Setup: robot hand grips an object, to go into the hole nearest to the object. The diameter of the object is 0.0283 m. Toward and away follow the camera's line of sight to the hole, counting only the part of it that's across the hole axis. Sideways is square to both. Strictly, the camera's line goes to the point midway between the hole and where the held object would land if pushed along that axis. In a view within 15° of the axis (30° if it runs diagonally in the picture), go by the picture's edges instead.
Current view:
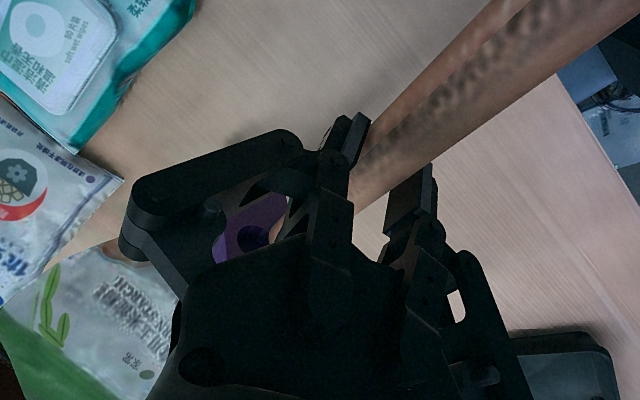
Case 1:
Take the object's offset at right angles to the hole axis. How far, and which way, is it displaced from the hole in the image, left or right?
15.3 mm right
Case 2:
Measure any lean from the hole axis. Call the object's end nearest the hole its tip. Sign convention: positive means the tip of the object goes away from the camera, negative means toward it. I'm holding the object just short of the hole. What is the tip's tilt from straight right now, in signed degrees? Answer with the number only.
19
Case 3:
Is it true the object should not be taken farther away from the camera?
Yes
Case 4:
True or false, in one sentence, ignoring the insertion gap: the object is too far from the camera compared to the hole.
True, it is too far from the camera.
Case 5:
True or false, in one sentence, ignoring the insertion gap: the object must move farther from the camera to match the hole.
False, it must not move farther from the camera.
